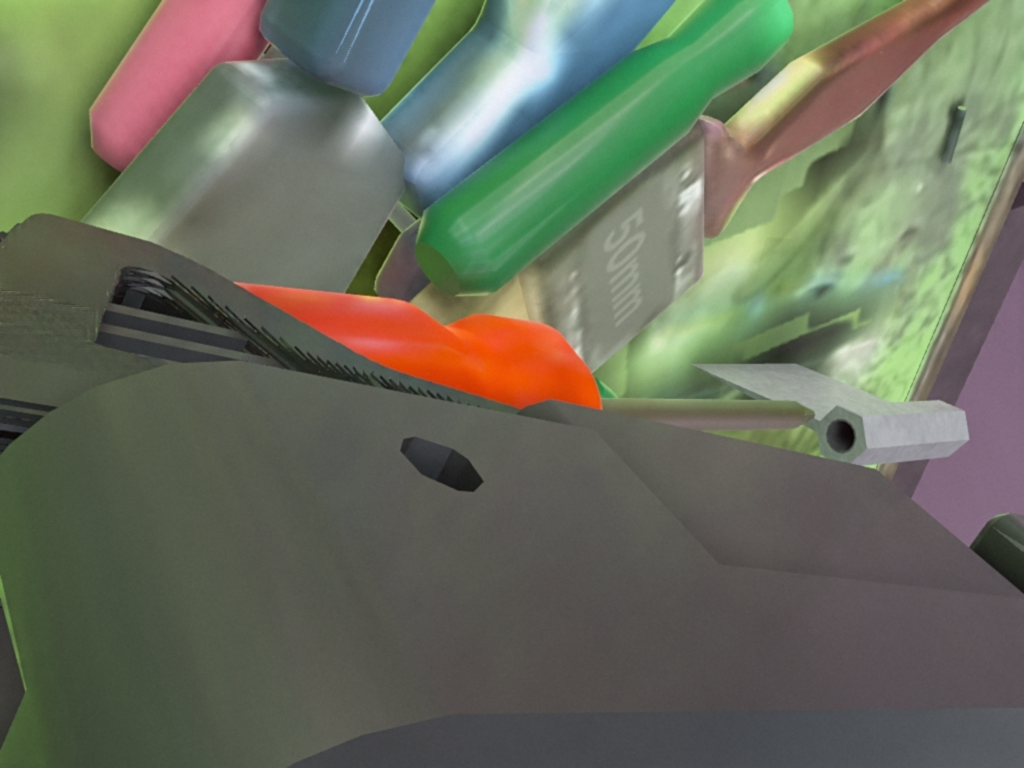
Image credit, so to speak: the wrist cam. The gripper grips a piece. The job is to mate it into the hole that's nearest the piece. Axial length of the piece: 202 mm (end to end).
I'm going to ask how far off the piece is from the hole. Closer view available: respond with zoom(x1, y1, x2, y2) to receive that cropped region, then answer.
zoom(700, 330, 850, 480)
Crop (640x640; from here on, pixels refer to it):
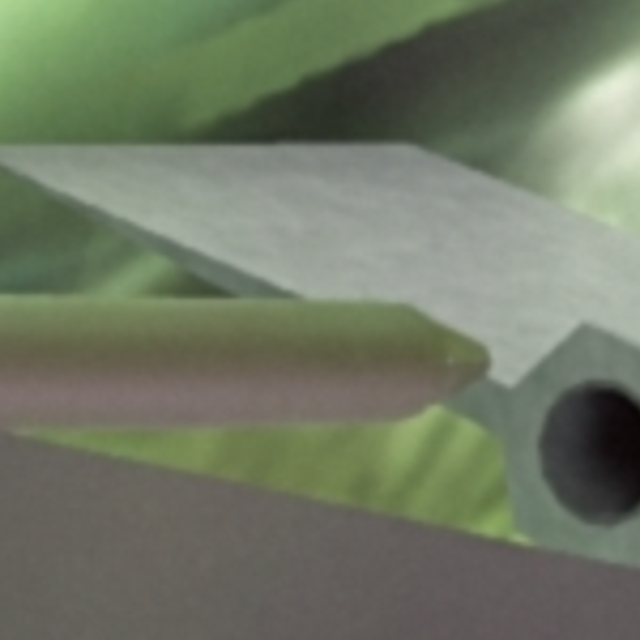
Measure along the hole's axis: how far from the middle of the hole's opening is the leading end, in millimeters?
11 mm
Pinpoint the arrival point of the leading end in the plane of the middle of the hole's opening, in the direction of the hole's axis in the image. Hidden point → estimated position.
(598, 354)
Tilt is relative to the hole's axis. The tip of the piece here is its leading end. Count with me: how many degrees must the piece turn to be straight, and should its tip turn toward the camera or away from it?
9 degrees, toward the camera.
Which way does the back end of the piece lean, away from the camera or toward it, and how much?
Toward the camera, 9 degrees.
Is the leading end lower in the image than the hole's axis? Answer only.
no
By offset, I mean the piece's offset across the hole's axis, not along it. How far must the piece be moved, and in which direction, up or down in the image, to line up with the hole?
5 mm down
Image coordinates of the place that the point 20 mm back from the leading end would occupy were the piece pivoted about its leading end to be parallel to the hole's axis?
(231, 373)
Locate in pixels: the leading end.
(474, 361)
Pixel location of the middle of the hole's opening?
(602, 452)
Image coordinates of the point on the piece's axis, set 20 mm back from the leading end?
(287, 363)
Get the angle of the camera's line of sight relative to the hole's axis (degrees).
33
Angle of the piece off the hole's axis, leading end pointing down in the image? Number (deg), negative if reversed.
1
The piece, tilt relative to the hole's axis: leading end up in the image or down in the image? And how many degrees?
1° down
